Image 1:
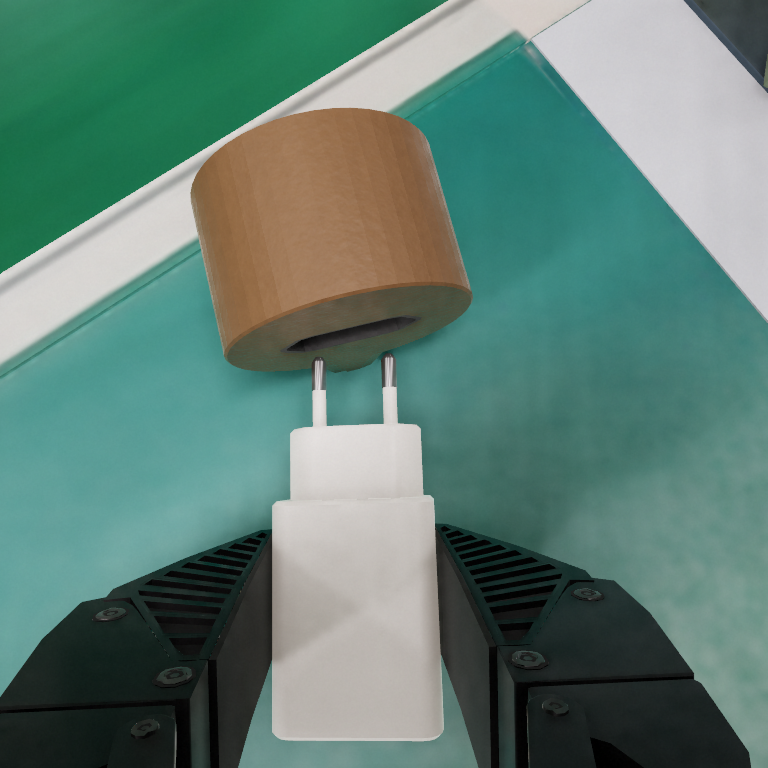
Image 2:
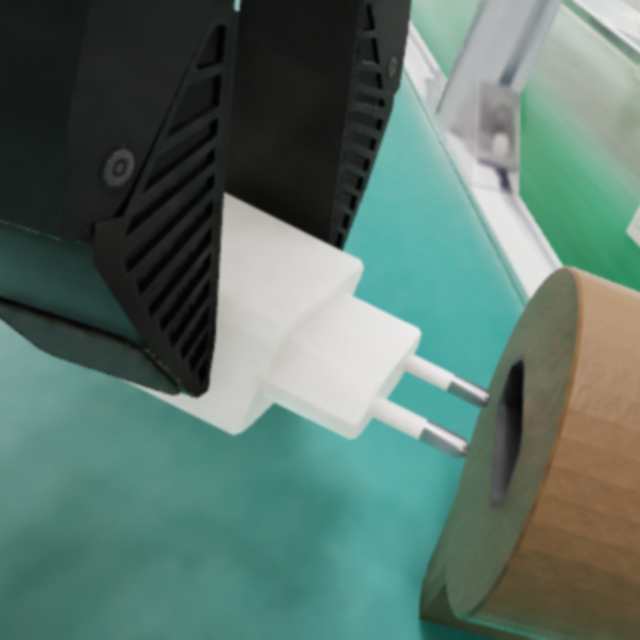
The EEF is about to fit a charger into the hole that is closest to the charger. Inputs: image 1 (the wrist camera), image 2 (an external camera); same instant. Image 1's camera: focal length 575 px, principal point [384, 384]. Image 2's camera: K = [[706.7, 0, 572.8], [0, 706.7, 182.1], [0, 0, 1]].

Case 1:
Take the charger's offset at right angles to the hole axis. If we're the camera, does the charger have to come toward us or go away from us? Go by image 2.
toward us
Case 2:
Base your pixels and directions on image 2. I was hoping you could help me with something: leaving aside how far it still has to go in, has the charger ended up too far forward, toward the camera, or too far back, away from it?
back
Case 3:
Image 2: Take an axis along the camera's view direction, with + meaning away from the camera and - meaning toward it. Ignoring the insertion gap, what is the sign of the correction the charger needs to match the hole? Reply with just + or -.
-
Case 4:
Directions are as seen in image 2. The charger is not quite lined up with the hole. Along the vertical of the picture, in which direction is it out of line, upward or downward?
Downward
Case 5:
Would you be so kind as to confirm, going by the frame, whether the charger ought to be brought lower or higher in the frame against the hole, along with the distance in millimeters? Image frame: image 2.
Higher, 1.8 mm
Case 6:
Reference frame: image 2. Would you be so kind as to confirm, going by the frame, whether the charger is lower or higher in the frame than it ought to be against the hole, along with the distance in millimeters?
Lower, 1.8 mm
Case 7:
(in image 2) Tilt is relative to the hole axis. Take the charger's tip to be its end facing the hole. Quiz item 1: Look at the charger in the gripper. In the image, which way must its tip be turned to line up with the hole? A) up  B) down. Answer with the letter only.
A
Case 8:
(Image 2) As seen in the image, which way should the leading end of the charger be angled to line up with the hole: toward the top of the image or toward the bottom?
top
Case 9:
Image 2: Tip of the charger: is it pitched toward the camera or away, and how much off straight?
Toward, 9.6°
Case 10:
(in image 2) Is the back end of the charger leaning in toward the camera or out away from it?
away
